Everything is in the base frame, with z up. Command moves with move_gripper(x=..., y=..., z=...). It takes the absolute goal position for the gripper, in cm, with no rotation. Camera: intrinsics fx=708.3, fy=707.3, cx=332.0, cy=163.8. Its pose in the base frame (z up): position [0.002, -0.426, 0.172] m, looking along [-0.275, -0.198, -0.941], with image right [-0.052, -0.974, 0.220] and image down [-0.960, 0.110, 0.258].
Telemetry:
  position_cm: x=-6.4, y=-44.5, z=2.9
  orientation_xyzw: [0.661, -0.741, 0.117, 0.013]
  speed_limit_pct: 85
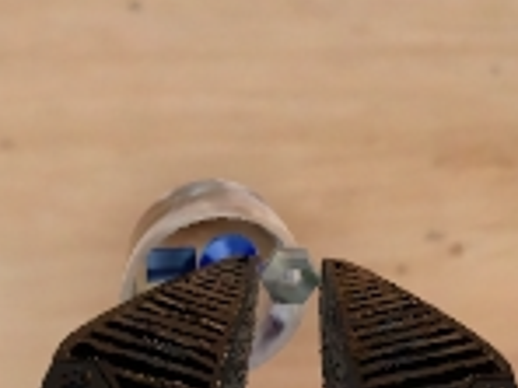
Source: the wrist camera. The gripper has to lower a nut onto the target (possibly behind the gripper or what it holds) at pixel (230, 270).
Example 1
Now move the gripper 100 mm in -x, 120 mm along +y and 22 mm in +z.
move_gripper(x=-16.4, y=-32.5, z=5.1)
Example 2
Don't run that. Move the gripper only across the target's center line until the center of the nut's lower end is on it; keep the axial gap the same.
move_gripper(x=-7.1, y=-43.3, z=2.9)
